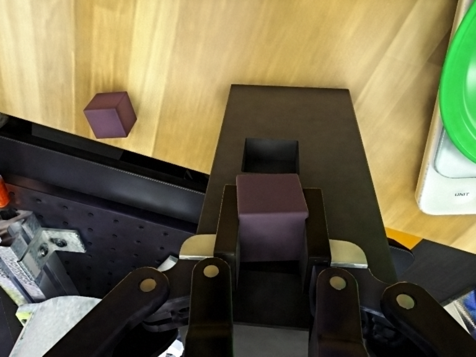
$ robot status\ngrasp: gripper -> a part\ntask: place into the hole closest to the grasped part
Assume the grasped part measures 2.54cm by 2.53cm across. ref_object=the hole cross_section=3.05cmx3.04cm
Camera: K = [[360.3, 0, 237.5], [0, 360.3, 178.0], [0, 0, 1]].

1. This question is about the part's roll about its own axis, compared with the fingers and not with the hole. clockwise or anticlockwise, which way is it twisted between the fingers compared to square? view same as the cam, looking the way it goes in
anticlockwise
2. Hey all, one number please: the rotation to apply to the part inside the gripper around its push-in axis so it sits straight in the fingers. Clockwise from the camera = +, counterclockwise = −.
6°
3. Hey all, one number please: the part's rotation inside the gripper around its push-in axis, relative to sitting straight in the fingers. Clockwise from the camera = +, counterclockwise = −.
-6°
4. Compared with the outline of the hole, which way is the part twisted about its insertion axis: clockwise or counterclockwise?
It's twisted counterclockwise.
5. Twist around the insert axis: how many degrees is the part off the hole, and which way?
8°, counterclockwise
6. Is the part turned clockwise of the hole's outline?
No.
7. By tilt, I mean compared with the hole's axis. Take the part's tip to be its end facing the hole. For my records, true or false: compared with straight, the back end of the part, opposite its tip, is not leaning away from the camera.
False
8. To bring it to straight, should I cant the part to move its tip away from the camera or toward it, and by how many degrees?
Tip away from the camera, 7°
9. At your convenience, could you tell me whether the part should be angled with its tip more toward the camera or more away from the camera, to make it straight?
Away
